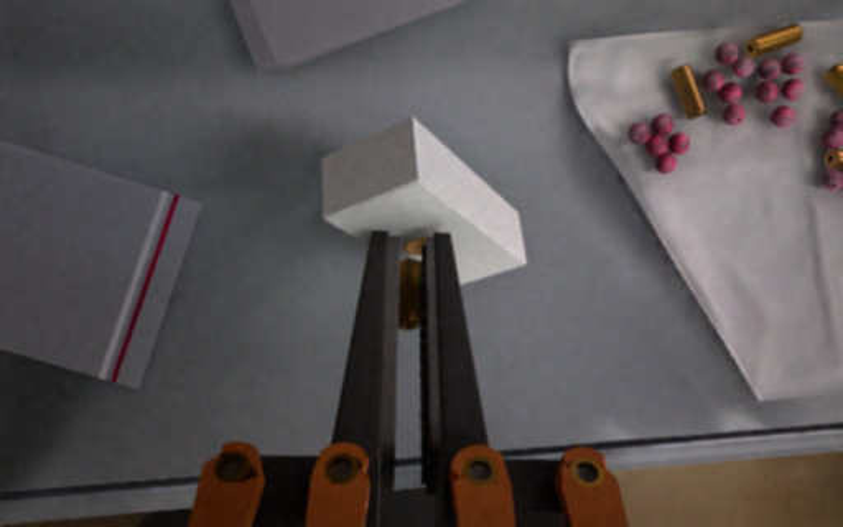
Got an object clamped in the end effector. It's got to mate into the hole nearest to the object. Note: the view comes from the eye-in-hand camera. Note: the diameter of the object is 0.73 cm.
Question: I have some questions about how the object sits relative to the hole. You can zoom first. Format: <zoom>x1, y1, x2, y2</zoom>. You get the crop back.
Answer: <zoom>310, 190, 480, 360</zoom>
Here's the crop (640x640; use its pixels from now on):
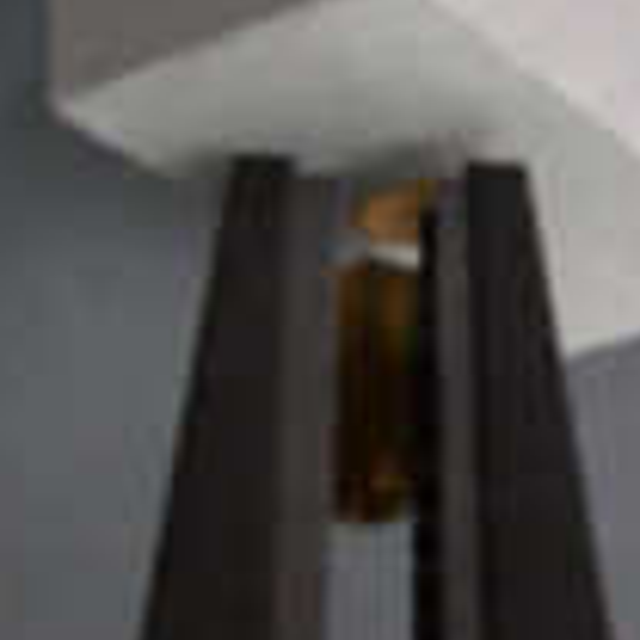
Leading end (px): [378, 275]
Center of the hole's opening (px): [434, 213]
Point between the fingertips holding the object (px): [375, 296]
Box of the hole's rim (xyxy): [362, 179, 507, 244]
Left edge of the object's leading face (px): [330, 274]
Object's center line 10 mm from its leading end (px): [370, 395]
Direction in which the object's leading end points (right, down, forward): [0.05, -0.89, 0.44]
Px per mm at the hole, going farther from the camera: 5.7
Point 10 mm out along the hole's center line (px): [446, 333]
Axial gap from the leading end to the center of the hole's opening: 3.5 mm
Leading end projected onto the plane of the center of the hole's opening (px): [375, 234]
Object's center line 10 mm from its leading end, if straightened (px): [388, 396]

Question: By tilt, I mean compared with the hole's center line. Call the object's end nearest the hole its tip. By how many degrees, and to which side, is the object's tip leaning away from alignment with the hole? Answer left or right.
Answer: 8 degrees, right

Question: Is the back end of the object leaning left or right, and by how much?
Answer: Left, 8°

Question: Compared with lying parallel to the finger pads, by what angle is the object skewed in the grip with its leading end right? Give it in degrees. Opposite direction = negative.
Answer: 3
